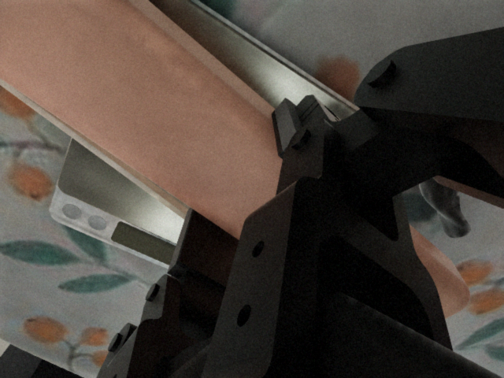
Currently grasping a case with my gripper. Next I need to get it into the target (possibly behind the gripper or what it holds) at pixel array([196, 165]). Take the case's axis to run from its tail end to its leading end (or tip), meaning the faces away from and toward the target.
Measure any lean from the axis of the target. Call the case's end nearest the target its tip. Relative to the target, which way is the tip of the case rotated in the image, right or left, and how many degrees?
Right, 2 degrees
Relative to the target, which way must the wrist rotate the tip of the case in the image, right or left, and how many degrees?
Left, 2 degrees
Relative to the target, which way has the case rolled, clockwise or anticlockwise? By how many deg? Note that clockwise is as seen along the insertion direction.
anticlockwise, 5 degrees
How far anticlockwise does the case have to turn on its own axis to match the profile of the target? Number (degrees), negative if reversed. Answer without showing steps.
-5
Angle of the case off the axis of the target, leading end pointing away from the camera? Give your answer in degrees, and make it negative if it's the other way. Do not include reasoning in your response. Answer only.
0
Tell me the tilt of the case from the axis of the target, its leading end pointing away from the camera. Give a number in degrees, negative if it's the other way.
0
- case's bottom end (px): [260, 171]
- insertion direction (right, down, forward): [0.03, -0.50, 0.87]
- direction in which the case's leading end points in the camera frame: [0.06, -0.49, 0.87]
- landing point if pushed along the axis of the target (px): [260, 166]
